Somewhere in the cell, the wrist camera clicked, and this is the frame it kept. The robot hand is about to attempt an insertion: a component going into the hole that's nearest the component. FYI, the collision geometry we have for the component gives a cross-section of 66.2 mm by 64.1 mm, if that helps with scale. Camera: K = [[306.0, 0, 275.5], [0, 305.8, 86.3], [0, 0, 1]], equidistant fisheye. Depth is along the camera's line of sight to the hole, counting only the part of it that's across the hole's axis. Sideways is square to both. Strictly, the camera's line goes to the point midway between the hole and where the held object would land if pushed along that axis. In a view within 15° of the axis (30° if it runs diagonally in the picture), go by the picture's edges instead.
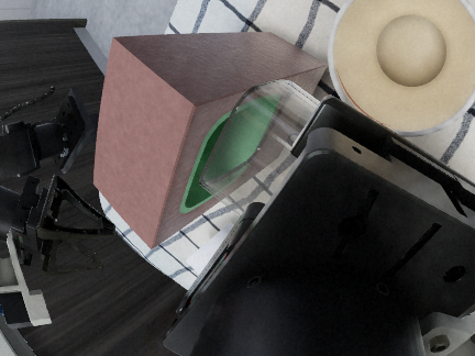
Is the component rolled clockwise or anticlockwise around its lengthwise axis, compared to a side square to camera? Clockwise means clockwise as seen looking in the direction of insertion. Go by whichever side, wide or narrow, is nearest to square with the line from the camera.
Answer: Anticlockwise
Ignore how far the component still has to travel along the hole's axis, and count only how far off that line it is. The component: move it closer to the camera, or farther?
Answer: Farther
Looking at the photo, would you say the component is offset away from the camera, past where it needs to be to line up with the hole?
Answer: No
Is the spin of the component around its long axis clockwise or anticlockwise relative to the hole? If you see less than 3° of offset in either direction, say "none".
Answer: Clockwise
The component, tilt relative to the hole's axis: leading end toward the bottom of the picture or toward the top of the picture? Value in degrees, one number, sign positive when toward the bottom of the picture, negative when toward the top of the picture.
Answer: -1
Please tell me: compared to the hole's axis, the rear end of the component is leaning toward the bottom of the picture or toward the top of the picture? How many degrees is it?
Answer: Down, 1°
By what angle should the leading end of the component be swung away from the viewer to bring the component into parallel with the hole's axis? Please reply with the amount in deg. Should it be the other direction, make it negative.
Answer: 0
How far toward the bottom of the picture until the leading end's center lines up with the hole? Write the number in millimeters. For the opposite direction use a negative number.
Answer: 15.4
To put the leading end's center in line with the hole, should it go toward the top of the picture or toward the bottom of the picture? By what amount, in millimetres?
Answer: Down, 15.4 mm
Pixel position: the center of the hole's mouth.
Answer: (232, 153)
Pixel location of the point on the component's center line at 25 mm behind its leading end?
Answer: (285, 158)
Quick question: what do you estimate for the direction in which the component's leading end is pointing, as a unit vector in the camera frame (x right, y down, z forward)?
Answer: [-0.79, -0.53, 0.32]
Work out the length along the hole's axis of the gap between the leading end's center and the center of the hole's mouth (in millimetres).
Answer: 3.2 mm
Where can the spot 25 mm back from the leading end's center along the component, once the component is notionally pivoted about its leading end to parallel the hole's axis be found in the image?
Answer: (285, 157)
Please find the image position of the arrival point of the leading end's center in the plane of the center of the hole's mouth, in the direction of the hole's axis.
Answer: (244, 128)
